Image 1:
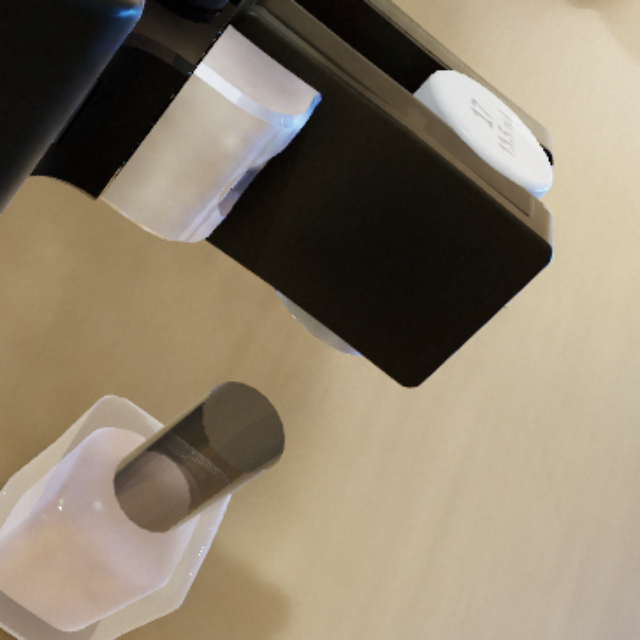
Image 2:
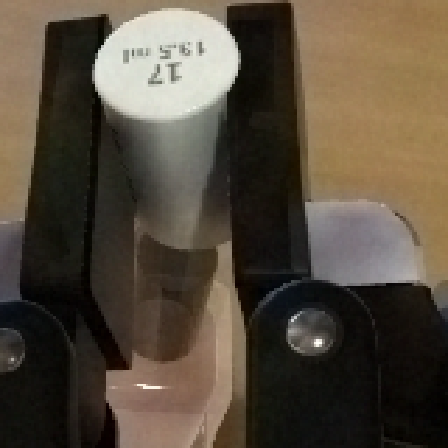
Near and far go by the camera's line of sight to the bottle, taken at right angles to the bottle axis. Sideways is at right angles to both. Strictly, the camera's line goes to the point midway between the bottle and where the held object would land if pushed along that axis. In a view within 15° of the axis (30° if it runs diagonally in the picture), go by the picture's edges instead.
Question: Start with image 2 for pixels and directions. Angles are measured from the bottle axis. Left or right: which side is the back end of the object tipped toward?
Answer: Left
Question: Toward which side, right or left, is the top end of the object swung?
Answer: left
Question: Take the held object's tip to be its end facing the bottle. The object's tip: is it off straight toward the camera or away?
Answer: Away, by 4.3°.
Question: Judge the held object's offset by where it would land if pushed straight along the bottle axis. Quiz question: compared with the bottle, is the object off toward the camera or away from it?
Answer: Toward it
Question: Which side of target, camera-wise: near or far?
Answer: Near.
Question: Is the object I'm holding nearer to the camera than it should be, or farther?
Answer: It's nearer than it should be.
